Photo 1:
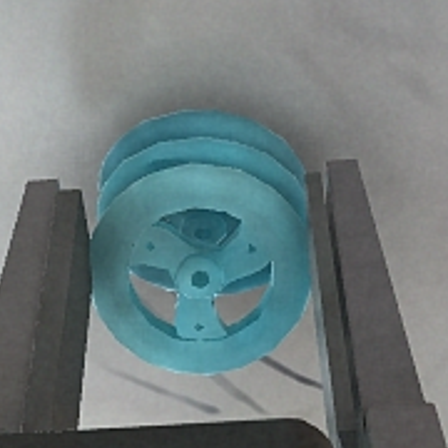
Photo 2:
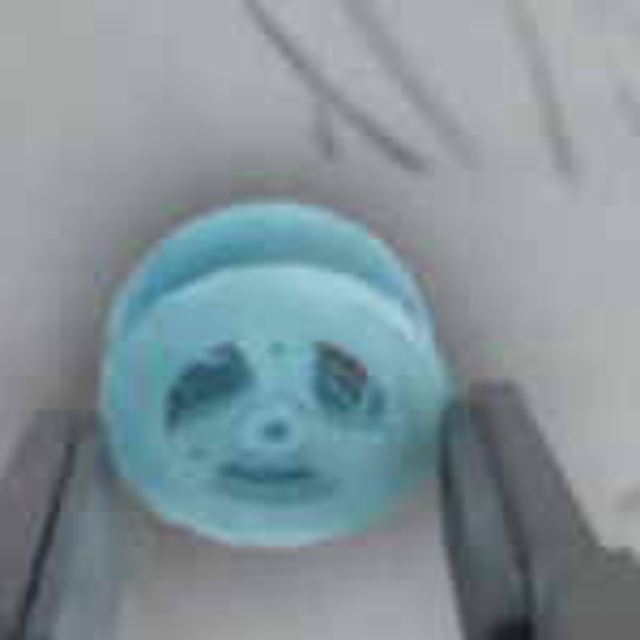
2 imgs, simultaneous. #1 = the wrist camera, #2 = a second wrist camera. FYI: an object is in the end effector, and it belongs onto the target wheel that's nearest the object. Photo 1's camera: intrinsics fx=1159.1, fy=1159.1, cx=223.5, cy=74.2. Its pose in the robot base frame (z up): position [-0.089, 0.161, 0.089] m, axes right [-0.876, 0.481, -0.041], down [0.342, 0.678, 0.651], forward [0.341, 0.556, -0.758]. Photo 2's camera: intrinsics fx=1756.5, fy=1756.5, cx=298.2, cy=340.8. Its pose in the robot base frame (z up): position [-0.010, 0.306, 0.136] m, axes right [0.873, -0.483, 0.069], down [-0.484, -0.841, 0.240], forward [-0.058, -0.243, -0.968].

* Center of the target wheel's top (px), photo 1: (203, 233)
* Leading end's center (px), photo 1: (200, 262)
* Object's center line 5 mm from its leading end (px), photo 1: (199, 279)
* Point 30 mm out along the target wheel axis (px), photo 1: (189, 420)
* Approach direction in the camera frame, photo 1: [0.04, -0.65, 0.76]
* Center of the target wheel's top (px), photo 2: (270, 372)
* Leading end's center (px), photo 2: (274, 394)
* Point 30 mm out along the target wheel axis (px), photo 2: (291, 474)
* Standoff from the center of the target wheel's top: 5.7 mm
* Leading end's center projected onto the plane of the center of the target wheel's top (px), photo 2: (270, 377)
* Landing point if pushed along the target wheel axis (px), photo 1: (202, 231)

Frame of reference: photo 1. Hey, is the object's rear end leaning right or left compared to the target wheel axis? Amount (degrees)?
Right, 1°

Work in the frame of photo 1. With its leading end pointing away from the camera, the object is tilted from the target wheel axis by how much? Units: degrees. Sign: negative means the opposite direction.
24

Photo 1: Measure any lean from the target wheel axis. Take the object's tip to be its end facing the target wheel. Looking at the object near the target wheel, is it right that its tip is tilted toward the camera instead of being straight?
No
